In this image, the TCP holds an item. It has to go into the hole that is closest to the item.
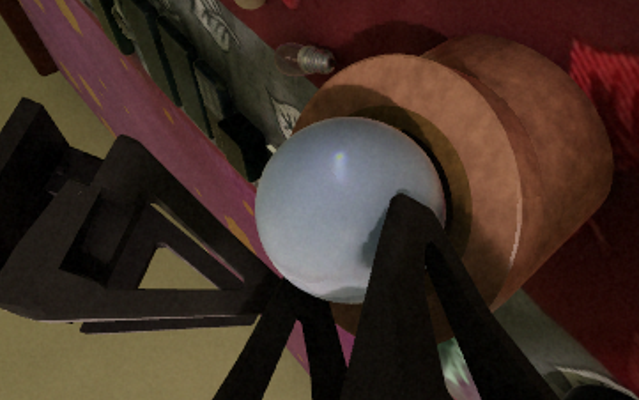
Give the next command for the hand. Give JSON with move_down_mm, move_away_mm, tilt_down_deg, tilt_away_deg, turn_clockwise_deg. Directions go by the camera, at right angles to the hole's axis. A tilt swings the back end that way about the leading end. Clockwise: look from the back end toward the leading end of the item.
{"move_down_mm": 0.3, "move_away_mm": 5.6, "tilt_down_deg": -1, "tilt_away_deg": 0, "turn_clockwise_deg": 0}
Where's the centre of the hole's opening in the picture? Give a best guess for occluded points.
(377, 208)
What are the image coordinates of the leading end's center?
(373, 208)
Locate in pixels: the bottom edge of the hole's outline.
(386, 290)
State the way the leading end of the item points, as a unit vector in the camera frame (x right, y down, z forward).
[0.58, -0.16, 0.80]
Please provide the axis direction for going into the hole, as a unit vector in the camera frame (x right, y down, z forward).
[0.58, -0.13, 0.81]
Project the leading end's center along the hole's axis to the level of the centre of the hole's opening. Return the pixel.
(390, 206)
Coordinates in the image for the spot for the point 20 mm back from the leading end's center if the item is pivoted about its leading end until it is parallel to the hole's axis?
(335, 212)
